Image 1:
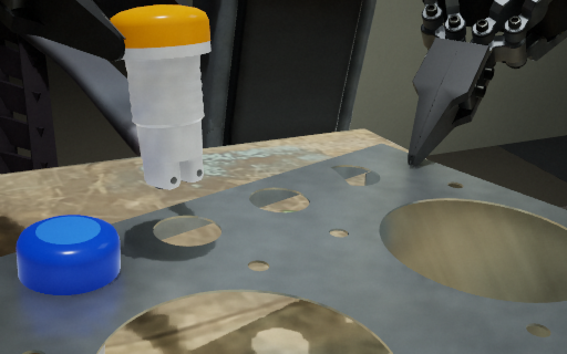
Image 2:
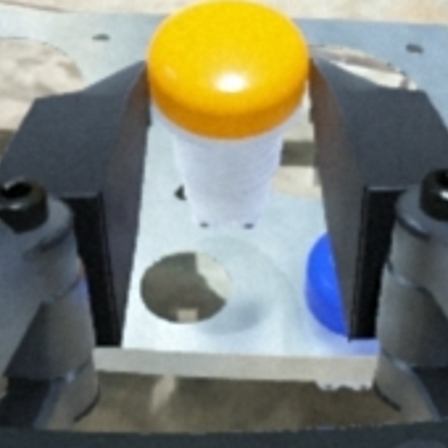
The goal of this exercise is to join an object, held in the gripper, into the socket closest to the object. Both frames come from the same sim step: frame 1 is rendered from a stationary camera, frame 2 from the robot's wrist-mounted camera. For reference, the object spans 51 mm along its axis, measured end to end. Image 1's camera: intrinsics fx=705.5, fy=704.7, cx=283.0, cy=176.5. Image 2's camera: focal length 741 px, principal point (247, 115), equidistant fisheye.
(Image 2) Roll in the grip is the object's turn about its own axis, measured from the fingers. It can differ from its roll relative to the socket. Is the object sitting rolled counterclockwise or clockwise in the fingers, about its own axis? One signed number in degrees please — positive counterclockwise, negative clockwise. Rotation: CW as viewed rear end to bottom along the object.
-3

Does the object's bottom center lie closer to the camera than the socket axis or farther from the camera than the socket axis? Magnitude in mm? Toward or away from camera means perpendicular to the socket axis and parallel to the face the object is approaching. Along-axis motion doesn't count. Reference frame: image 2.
Farther, 5 mm

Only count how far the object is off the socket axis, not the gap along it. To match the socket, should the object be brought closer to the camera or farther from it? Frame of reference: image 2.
Closer

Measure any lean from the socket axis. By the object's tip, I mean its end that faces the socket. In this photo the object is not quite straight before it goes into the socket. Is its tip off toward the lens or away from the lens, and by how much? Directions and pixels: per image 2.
Away from the lens, 9°

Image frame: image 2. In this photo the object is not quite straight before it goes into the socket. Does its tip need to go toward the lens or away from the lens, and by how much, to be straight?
Toward the lens, 9°
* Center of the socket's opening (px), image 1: (187, 230)
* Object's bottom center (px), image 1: (175, 184)
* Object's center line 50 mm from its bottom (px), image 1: (157, 8)
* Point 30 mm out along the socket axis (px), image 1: (189, 141)
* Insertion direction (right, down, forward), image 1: [-0.07, 0.92, 0.38]
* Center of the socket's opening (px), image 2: (184, 286)
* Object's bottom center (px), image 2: (227, 210)
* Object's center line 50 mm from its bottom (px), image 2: (228, 39)
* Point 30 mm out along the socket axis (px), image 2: (178, 196)
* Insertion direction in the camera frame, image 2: [-0.02, 0.77, 0.64]
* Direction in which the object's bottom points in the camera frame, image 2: [-0.02, 0.66, 0.76]
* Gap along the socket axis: 20 mm
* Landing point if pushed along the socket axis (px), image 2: (227, 268)
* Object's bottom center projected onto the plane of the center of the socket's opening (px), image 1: (173, 245)

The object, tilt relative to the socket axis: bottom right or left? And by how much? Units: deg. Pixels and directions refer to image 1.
Right, 6 deg

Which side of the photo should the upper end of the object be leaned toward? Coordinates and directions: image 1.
The right.
